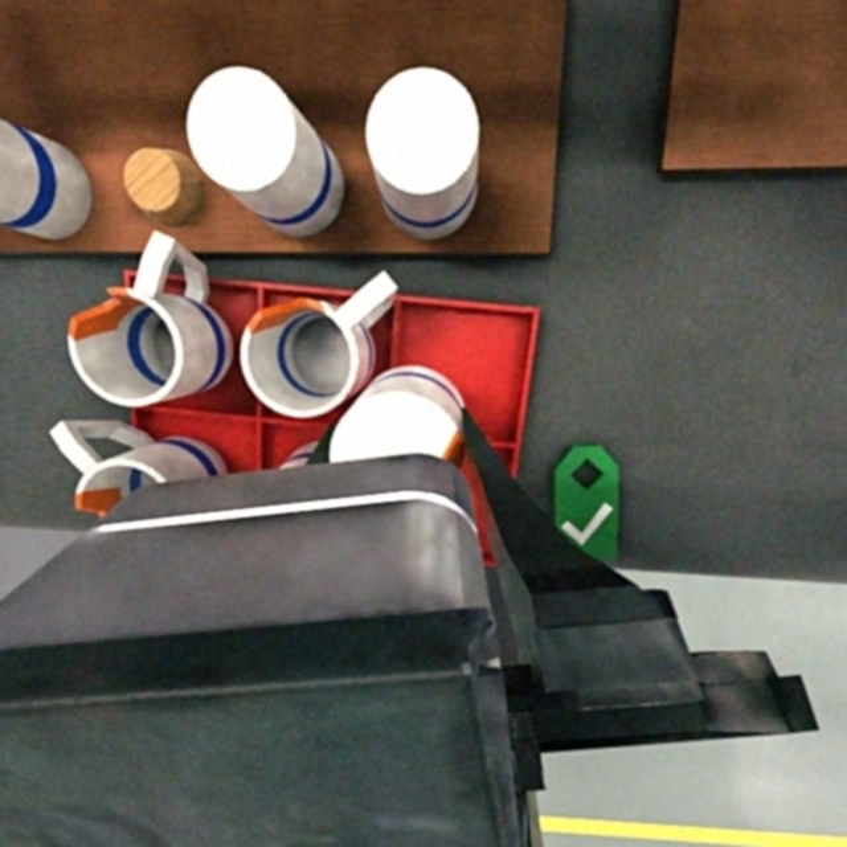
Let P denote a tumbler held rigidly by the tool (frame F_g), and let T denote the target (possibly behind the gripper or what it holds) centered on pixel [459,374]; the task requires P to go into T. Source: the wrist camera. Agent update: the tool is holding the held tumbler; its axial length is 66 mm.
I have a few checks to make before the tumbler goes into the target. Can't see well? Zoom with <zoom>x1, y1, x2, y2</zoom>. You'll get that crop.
<zoom>220, 130, 600, 510</zoom>
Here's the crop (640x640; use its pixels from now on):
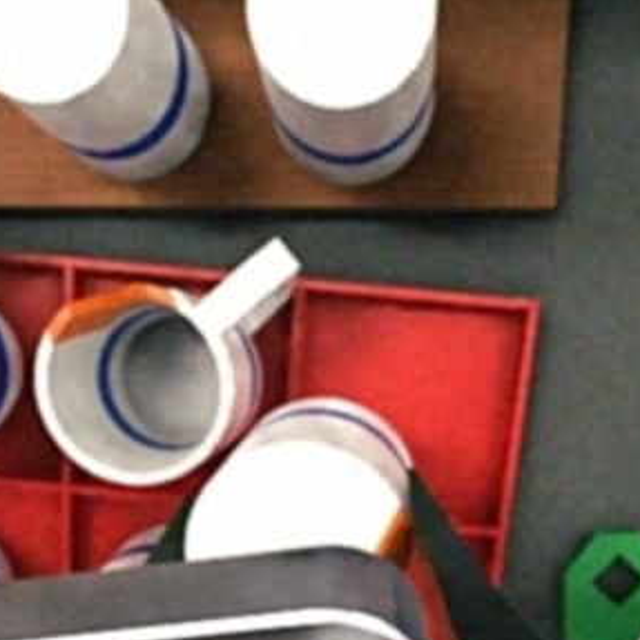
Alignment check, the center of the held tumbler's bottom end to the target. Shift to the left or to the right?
Right
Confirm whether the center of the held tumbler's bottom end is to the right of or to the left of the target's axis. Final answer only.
Left
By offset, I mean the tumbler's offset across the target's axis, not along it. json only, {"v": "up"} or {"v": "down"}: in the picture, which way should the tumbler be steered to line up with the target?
{"v": "up"}
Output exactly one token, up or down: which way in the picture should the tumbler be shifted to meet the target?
up
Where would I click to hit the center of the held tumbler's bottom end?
[323, 490]
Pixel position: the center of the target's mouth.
[403, 411]
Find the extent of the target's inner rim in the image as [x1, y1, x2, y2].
[285, 287, 530, 529]
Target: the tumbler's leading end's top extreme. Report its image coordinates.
[322, 398]
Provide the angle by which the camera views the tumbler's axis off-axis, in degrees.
11.7°
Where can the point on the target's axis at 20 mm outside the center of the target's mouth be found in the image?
[405, 417]
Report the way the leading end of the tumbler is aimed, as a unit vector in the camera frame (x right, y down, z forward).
[0.04, -0.20, 0.98]
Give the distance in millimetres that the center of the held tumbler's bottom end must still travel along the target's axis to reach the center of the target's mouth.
Hard to tell when looking along the axis: roughly 40 to 66 mm. A side view would settle it.
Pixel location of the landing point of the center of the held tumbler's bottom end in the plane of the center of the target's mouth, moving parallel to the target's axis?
[334, 462]
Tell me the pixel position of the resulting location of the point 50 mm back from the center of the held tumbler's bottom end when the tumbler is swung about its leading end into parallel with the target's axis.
[304, 537]
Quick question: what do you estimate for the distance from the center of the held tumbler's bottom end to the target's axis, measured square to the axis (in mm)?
30 mm
